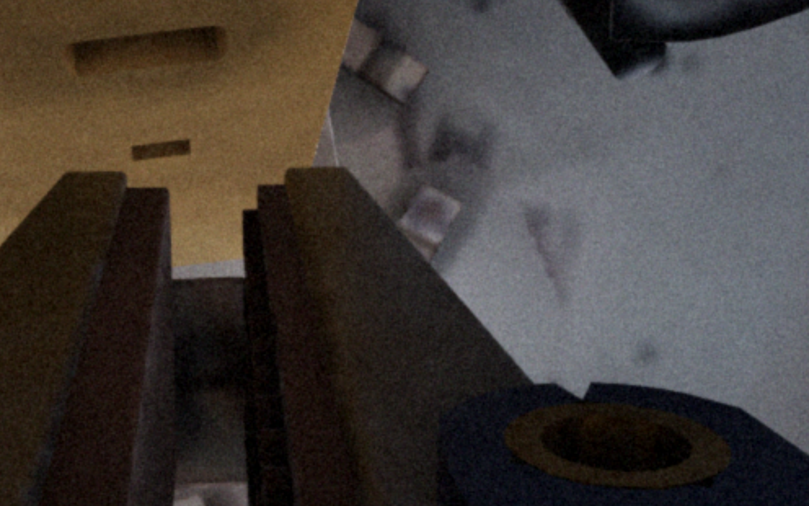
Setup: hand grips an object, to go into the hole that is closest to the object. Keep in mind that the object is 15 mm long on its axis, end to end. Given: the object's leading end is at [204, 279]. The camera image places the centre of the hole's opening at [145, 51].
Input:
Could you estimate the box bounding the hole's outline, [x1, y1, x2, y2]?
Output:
[56, 23, 228, 77]
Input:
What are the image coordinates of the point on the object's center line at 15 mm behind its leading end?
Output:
[212, 481]
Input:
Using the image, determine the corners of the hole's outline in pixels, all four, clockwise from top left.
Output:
[56, 44], [228, 23], [228, 58], [67, 77]
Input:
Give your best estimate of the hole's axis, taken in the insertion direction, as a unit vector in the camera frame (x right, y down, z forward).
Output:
[-0.12, -0.99, 0.11]
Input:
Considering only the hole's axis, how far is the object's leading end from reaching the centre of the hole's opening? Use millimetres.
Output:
17.0 mm
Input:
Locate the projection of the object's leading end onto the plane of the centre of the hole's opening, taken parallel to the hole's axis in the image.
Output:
[176, 60]
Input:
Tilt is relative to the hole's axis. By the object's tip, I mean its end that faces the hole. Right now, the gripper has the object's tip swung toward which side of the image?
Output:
Right
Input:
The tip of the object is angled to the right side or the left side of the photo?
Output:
It is angled to the right side.
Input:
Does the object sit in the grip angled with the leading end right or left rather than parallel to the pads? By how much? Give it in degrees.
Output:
left, 1°
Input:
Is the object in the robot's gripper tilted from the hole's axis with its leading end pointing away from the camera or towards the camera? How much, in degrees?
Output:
away, 1°
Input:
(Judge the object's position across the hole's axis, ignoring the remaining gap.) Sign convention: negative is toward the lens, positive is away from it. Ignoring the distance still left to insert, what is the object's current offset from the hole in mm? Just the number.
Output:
2.9
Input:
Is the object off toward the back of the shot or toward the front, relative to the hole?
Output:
Toward the back
